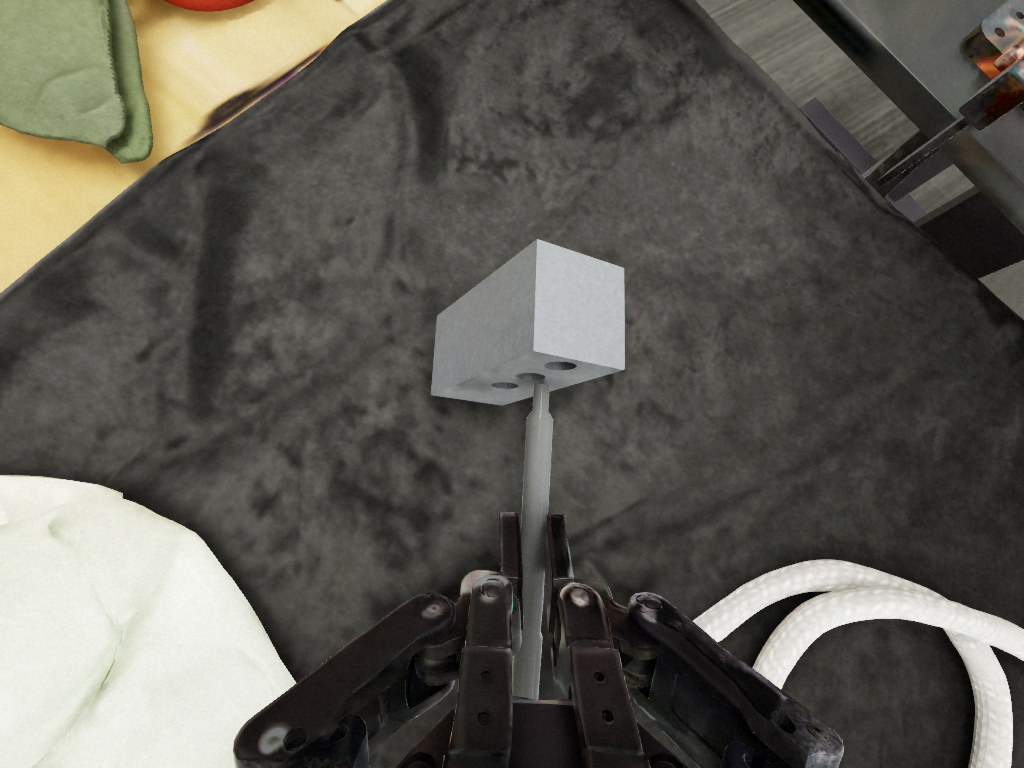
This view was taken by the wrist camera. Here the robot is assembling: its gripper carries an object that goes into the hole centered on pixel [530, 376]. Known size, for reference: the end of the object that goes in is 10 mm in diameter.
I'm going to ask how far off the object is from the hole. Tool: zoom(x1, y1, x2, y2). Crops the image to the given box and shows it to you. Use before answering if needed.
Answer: zoom(500, 370, 610, 480)
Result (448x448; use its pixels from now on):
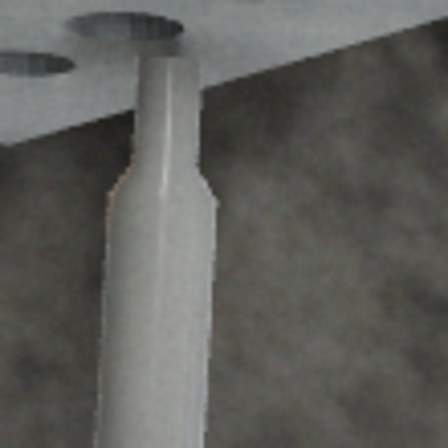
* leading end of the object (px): (170, 56)
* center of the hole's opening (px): (123, 27)
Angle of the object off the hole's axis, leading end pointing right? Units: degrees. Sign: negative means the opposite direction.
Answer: 1
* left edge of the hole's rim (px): (61, 25)
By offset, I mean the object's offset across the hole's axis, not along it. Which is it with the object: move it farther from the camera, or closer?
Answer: Move it closer to the camera, 6 mm.
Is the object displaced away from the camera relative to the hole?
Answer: Yes
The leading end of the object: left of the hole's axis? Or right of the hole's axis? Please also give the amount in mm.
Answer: right, 4 mm
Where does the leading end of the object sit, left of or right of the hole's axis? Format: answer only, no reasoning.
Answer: right
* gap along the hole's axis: 1 mm
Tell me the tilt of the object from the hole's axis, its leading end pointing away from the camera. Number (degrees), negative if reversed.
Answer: -13
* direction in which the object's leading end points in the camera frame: [0.06, -1.00, -0.01]
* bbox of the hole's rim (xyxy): [62, 11, 184, 41]
